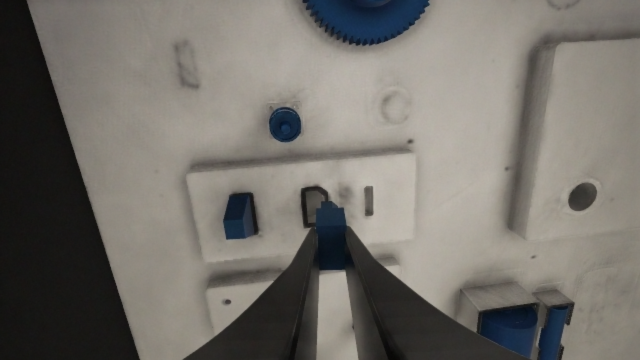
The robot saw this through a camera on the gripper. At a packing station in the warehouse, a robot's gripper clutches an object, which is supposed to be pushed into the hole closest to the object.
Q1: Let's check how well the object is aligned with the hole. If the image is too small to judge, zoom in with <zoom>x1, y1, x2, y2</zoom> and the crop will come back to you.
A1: <zoom>260, 160, 380, 280</zoom>
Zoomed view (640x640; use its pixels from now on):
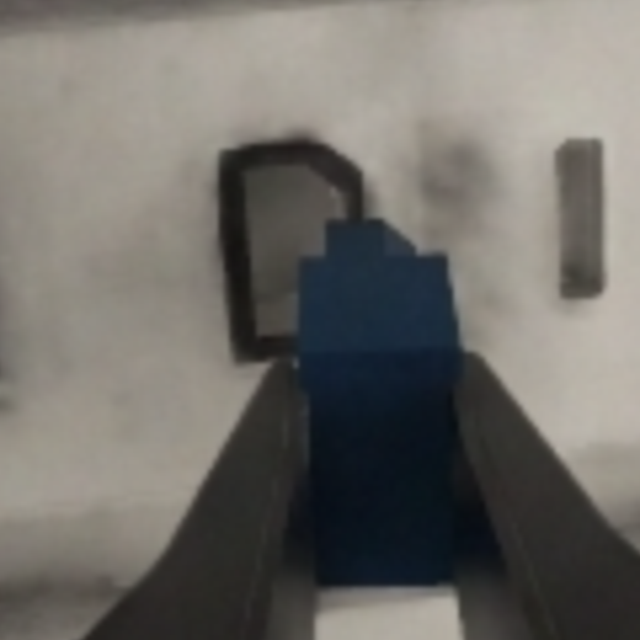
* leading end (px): (372, 302)
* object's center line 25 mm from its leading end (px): (382, 460)
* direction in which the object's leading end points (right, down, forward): [0.00, -0.37, 0.93]
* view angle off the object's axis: 28°
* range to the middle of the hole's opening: 16.1 cm
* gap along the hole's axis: 14 mm
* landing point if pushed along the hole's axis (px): (350, 242)
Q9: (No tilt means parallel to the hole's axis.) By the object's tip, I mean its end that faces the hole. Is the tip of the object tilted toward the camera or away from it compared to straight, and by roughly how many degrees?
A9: Toward the camera, 2°
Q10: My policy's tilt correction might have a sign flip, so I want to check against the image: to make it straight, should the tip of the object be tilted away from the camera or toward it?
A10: The tip should be tilted away from the camera.
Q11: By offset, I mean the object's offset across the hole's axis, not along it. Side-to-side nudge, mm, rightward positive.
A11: -5 mm
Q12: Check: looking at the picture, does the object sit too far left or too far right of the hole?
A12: Too far right
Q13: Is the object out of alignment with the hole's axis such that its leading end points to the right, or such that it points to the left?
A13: right
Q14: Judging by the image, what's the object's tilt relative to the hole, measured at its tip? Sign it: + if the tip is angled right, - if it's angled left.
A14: 8°
